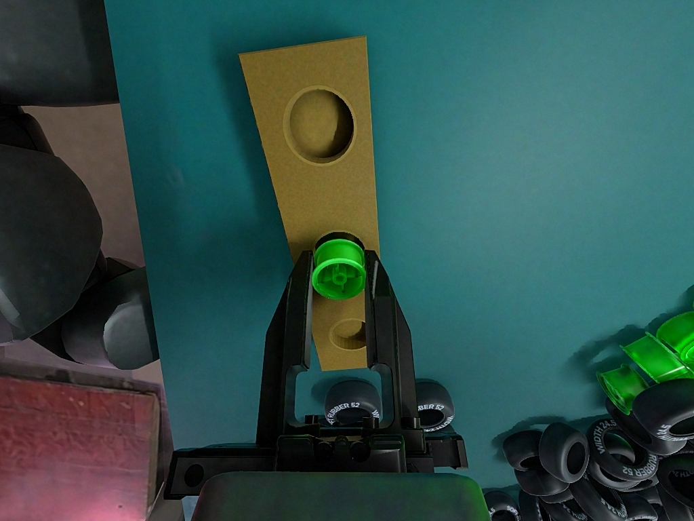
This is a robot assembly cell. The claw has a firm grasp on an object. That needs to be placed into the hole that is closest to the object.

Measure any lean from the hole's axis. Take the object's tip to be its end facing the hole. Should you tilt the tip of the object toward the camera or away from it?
away
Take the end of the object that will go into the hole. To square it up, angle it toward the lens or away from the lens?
Away from the lens
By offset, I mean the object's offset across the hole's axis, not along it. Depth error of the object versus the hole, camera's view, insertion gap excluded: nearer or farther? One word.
farther
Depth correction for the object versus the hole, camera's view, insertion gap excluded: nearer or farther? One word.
nearer
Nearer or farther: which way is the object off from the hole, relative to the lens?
Farther
